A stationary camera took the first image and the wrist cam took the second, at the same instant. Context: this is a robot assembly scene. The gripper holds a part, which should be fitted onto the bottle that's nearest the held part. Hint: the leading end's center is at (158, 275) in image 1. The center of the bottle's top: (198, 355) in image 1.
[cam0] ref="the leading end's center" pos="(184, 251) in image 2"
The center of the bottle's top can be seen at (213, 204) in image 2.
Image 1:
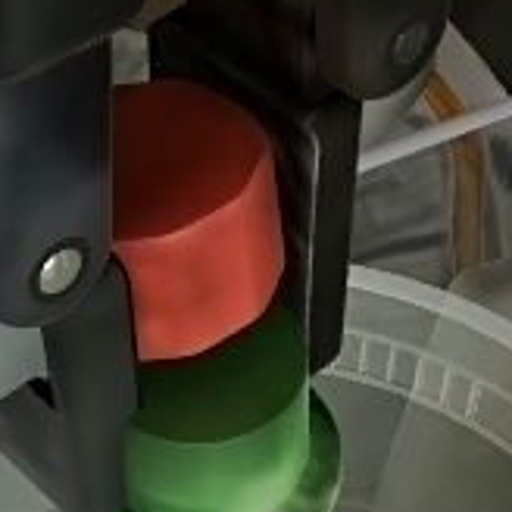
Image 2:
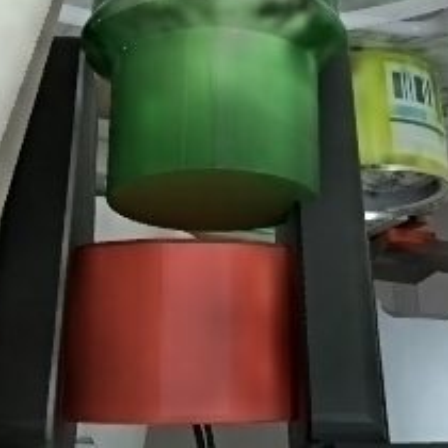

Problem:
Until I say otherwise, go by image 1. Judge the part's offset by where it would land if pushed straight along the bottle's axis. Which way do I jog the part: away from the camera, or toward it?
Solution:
toward
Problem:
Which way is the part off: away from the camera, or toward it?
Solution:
away
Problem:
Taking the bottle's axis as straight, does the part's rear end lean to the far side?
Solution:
yes
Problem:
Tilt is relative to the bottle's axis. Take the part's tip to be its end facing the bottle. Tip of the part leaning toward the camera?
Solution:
Yes
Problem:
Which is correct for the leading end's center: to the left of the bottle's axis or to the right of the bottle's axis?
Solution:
left
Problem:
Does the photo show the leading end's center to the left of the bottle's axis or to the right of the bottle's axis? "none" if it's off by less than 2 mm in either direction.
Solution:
left
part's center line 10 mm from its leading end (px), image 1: (142, 193)
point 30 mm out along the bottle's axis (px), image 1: (188, 103)
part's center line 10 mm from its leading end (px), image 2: (182, 365)
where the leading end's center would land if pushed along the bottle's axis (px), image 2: (185, 228)
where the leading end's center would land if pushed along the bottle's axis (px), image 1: (159, 291)
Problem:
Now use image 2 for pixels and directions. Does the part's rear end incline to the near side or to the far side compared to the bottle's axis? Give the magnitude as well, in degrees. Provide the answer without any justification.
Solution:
far side, 8°
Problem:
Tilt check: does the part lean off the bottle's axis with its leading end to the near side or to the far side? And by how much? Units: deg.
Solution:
near side, 8°
